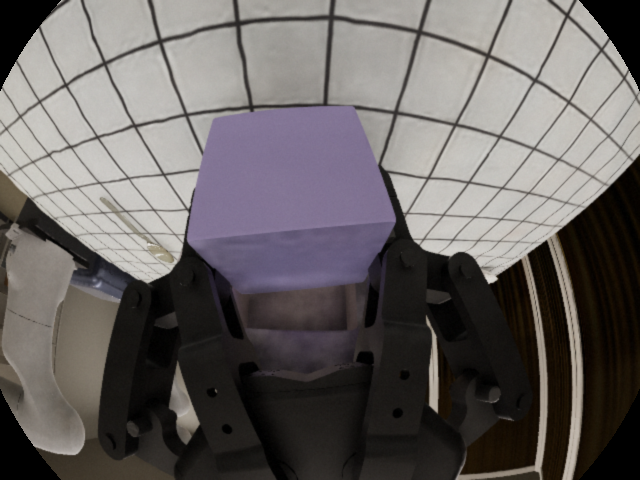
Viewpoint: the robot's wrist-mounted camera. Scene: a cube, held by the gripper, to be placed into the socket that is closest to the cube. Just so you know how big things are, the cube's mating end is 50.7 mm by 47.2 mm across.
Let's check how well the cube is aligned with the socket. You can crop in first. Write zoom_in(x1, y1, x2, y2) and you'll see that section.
zoom_in(130, 90, 400, 360)
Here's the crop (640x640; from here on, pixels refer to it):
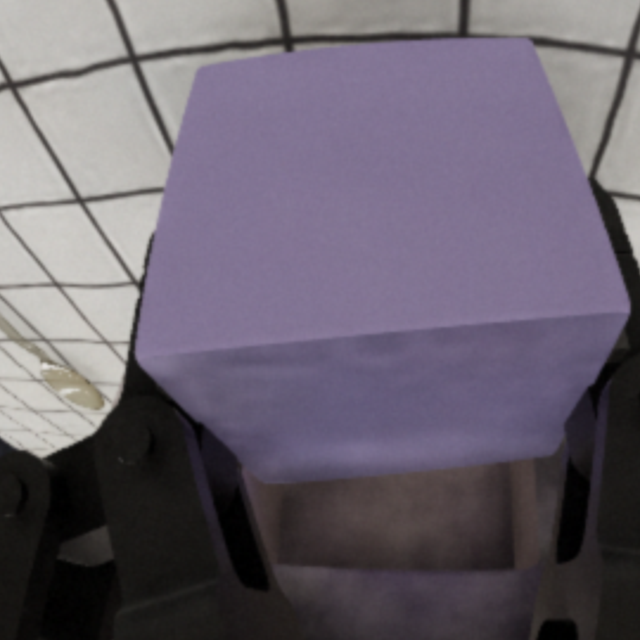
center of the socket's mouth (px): [387, 432]
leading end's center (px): [396, 352]
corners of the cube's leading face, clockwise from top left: [267, 264], [509, 242], [554, 457], [262, 487]
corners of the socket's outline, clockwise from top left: [264, 313], [524, 315], [539, 568], [232, 561]
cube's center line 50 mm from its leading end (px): [376, 147]
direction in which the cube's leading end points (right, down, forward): [-0.03, 0.46, 0.89]
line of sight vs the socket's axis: 20°
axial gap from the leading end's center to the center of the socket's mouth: 4.1 mm
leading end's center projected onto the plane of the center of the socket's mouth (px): [397, 362]
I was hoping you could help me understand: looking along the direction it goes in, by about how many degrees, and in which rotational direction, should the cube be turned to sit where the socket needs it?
7° clockwise
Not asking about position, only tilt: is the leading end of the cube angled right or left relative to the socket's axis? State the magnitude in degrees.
0°
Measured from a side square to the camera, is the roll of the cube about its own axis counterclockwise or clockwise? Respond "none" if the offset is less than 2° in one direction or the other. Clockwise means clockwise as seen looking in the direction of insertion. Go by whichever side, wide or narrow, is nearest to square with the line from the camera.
none
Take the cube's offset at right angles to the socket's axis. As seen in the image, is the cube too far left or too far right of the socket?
Too far right
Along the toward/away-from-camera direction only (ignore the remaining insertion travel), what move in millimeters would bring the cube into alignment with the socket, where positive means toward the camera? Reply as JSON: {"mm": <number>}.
{"mm": 13.7}
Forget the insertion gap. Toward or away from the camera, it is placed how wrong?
Too far away from the camera
